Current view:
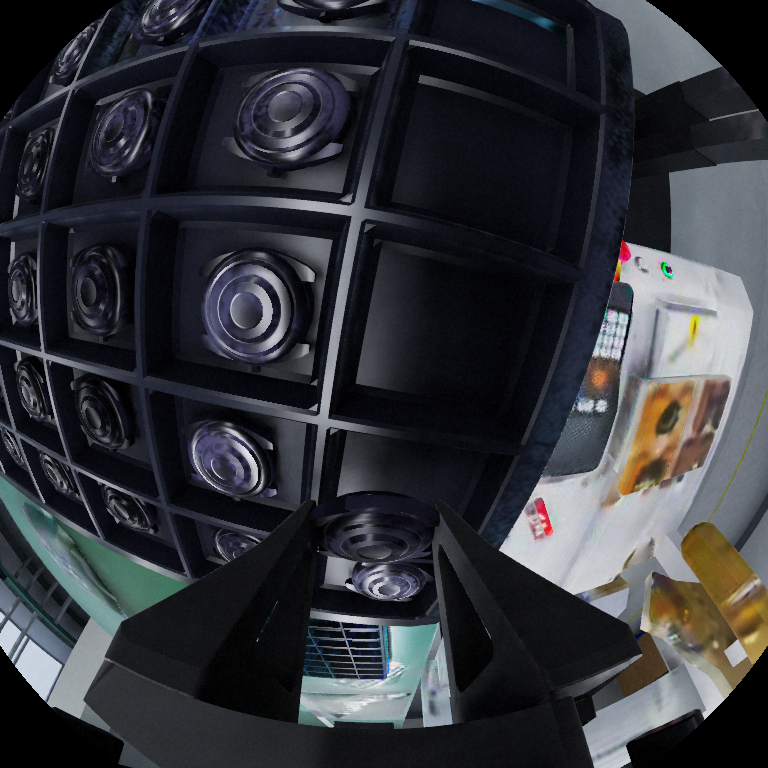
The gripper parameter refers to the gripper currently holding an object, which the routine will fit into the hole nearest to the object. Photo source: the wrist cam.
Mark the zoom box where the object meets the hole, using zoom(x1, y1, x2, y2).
zoom(120, 210, 570, 660)
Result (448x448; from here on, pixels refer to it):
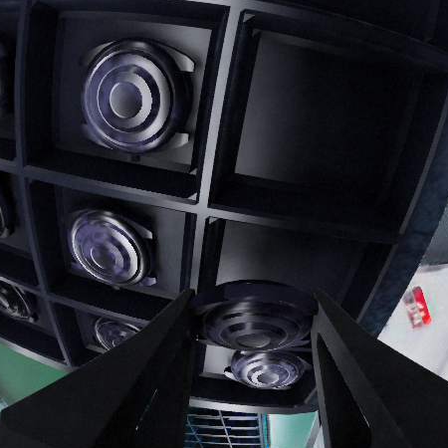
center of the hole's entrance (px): (287, 298)
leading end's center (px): (253, 308)
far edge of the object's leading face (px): (257, 332)
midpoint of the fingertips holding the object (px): (253, 303)
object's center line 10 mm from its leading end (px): (253, 333)
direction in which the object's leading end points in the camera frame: [-0.01, -0.59, 0.80]
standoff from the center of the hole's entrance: 9 mm
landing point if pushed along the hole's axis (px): (254, 290)
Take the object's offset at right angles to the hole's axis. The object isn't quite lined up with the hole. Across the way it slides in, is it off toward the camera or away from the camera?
toward
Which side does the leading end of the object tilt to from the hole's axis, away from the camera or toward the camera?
toward
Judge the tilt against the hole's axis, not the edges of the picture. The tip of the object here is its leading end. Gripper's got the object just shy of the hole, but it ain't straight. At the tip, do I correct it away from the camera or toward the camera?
Away
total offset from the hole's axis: 13 mm
